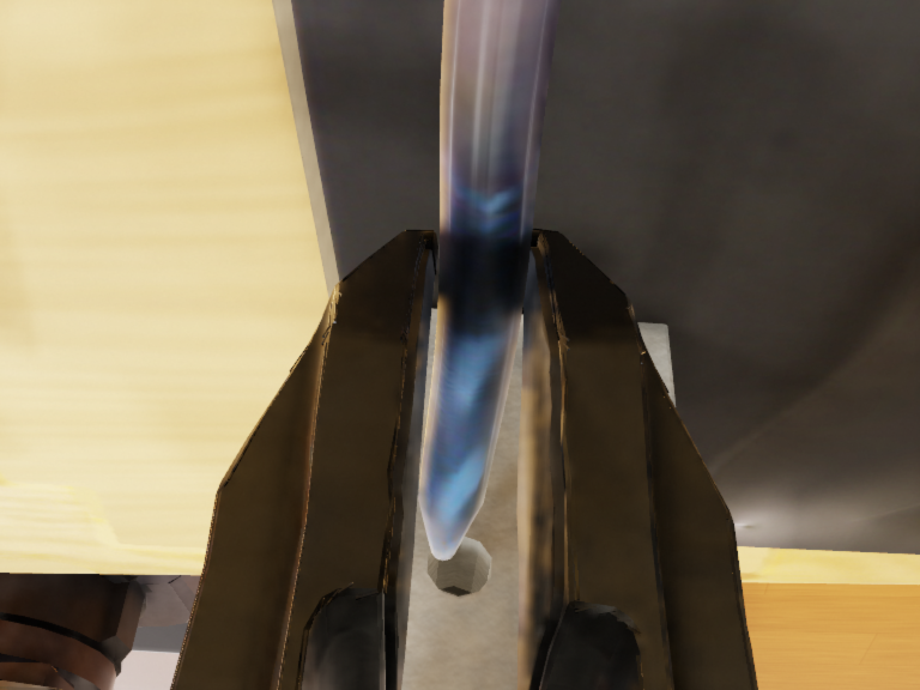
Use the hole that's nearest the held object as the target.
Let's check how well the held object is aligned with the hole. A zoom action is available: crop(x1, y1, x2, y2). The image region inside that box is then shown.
crop(300, 430, 550, 680)
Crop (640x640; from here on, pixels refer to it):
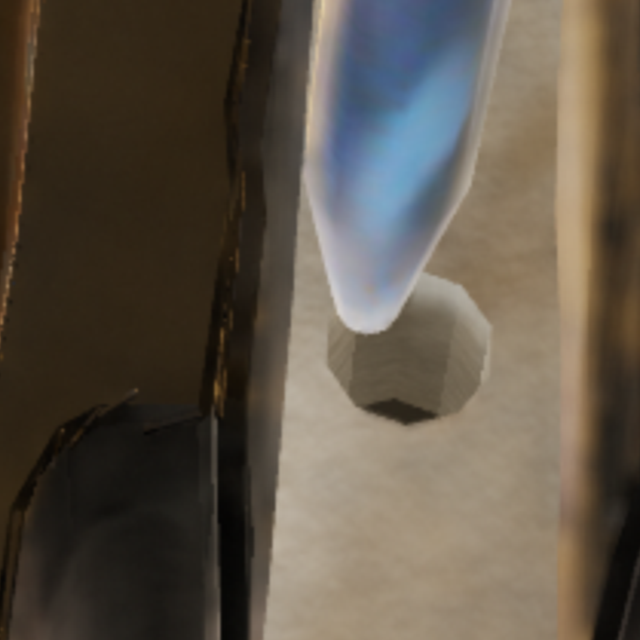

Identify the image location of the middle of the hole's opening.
[409, 345]

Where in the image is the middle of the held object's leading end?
[368, 305]

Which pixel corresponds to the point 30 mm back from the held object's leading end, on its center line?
[392, 65]

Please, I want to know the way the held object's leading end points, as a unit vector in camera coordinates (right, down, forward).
[-0.06, 0.59, 0.80]

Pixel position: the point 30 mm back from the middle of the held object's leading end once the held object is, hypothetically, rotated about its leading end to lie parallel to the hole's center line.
[396, 65]

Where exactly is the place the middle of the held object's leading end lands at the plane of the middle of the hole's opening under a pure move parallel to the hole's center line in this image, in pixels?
[364, 334]
